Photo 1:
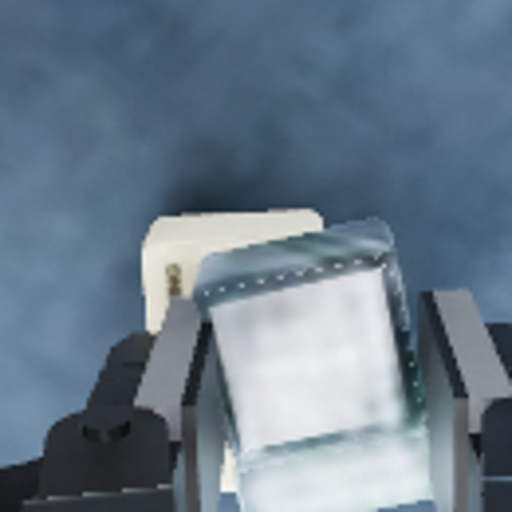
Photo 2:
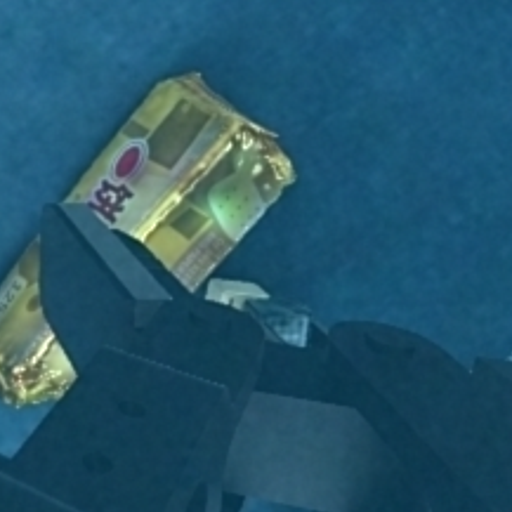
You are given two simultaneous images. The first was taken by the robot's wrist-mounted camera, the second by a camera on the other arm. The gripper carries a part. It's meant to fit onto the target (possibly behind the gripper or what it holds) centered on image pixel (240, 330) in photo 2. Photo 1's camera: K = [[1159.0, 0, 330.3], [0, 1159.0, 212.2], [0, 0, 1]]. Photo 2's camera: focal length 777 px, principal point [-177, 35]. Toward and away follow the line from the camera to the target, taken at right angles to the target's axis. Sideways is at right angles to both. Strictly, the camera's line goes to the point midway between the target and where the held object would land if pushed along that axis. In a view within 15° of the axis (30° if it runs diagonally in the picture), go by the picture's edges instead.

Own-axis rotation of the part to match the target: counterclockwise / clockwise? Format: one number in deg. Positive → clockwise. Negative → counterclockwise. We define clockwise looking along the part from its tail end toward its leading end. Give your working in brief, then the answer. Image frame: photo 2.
Across its leading end, its midline runs from [240, 329] to [293, 327]
Matched to the target, that would run from [241, 324] to [292, 331]
So it's rolled about 10° counterclockwise
Answer: 10

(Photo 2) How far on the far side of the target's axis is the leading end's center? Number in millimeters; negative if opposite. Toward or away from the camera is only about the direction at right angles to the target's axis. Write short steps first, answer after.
Photo 2: leading end at [266, 328], target at [240, 330]
Photo 1: leading end at [318, 349], target at [239, 372]
Let g be the gap along the axis, d the offset away from photo 2's camera, and s the offset downward in photo 2
s ≈ -10.1 mm
In photo 2 it looks 6.9 mm out along the axis: 0.65 g + 0.76 d + 0.01 s = 6.9
In photo 1 it looks 10.9 mm across the axis (right is positive): 0.89 d - 0.46 s = 10.9
Solving: g = 2.6 mm, d = 7.0 mm
Answer: 7.0

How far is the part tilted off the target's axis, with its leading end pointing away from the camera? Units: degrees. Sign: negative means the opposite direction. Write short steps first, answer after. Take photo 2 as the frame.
Leading end at [266, 328]
10 mm back along its center line: [278, 338]
If it were straight, that would be at [278, 338]
The difference has a component of 0.2 px toward the camera
At about 1.78 px/mm, that's 0.2 / 1.78 = 0.1 mm
Its tail end leans asin(0.1 / 10) = 1° that way, so its leading end points away from the camera
Answer: 1

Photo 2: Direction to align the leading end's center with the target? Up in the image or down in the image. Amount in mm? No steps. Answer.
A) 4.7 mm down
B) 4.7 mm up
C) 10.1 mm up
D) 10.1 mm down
D
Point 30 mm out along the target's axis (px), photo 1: [229, 472]
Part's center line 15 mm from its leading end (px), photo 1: [320, 393]
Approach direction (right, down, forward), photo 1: [-0.04, -0.27, 0.96]
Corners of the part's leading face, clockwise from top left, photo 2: [242, 297], [295, 295], [290, 358], [238, 360]
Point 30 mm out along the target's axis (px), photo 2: [274, 364]
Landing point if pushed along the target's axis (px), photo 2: [263, 325]
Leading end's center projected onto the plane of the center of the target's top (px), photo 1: [318, 342]
